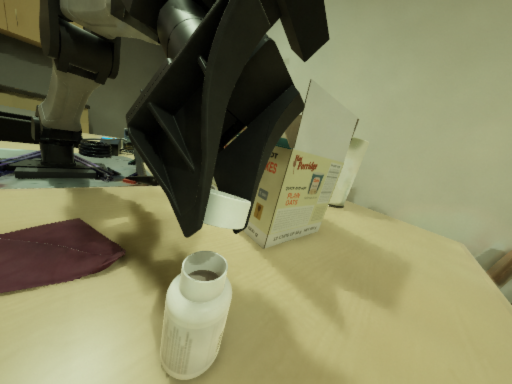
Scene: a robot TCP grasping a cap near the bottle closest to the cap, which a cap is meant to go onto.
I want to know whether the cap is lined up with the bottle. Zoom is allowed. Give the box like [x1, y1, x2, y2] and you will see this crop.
[120, 160, 280, 320]
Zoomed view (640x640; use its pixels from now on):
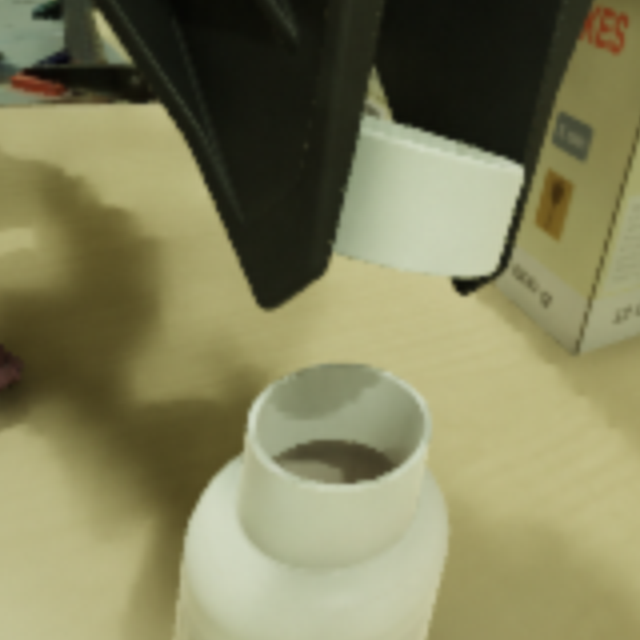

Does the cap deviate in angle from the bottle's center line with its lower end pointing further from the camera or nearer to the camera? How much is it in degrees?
Nearer, 15 degrees

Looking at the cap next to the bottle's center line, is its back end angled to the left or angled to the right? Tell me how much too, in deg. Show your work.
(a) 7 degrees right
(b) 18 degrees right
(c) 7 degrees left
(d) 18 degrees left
Lower end at (374, 233)
10 mm back along its center line: (391, 178)
If it were straight, that would be at (384, 180)
The difference has a component of 7.0 px to the right
At about 5.91 px/mm, that's 7.0 / 5.91 = 1.2 mm
Its back end leans asin(1.2 / 10) = 7° that way, so its lower end points to the left
Answer: a

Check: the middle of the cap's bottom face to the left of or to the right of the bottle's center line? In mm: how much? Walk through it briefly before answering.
Lower end at (374, 233), bottle at (343, 418)
Gap along the axis ≈ 39.7 mm
Pushed straight on, it lands at (341, 419)
Its miss has a component of 2.1 px to the left
Scale that way ≈ 5.38 px/mm
Offset = 2.1 / 5.38 = 0.4 mm
Answer: Left, 0.4 mm

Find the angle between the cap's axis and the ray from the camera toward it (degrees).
79 degrees

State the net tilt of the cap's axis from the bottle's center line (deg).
17 degrees
